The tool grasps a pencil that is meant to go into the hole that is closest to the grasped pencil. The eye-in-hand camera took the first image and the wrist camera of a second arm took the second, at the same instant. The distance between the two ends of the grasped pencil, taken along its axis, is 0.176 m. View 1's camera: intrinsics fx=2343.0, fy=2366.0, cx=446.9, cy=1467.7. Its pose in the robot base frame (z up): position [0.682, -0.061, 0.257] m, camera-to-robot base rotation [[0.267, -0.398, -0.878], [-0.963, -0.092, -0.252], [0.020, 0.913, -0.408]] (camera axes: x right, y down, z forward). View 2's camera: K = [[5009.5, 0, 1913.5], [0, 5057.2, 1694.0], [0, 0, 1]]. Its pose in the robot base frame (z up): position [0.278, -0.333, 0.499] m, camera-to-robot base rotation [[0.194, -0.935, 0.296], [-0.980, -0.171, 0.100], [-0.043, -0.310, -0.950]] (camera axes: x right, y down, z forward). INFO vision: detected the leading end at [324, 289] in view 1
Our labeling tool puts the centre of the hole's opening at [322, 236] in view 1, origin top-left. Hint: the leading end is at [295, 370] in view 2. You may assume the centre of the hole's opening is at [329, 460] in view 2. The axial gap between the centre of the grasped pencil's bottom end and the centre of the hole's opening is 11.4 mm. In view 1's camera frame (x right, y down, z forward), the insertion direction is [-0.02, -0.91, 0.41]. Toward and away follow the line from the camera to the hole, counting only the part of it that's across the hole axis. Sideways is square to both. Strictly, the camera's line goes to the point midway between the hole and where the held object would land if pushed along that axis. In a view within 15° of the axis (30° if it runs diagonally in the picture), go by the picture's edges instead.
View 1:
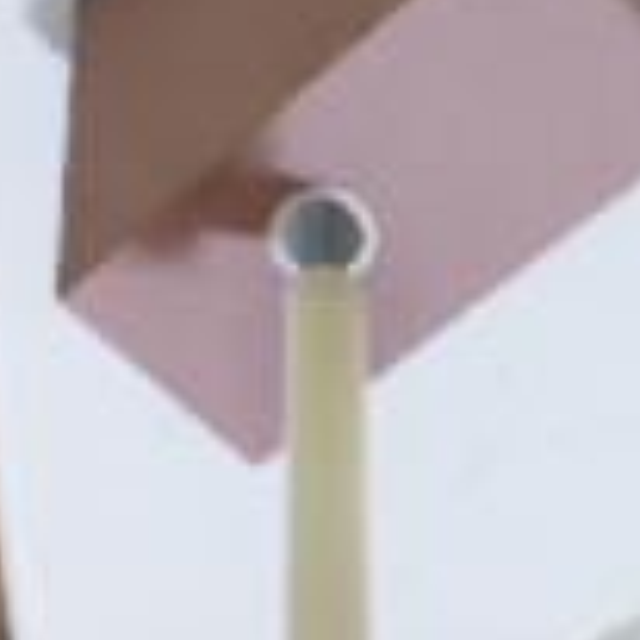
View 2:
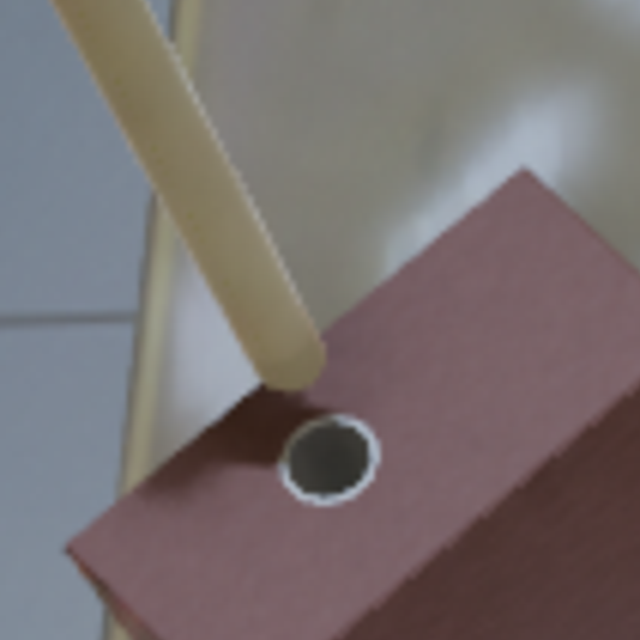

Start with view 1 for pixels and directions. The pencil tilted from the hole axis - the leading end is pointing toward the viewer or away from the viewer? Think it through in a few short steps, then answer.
Leading end at [324, 289]
30 mm back along its center line: [327, 504]
If it were straight, that would be at [324, 523]
The difference has a component of 18.2 px toward the viewer
At about 8.56 px/mm, that's 18.2 / 8.56 = 2.1 mm
Its rear end leans asin(2.1 / 30) = 4° that way, so its leading end points away from the viewer
Final answer: Away

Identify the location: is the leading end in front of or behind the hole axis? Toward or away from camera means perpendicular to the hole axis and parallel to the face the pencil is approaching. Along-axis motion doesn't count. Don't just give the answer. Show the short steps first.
View 1: leading end at [324, 289], hole at [322, 236]
View 2: leading end at [295, 370], hole at [329, 460]
Let g be the gap along the axis, d the offset away from view 1's camera, and s the offset to the right in view 1
s ≈ 0.2 mm
In view 1 it looks 4.5 mm out along the axis: 0.62 g + 0.78 d = 4.5
In view 2 it looks 9.0 mm out along the axis: 0.6 g - 0.68 d - 0.42 s = 9.0
Solving: g = 11.4 mm, d = -3.3 mm
Final answer: In front
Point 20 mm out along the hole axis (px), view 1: [322, 382]
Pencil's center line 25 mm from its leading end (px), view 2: [210, 211]
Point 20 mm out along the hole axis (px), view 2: [261, 351]
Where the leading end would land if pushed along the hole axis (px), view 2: [333, 432]
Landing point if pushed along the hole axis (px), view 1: [324, 207]
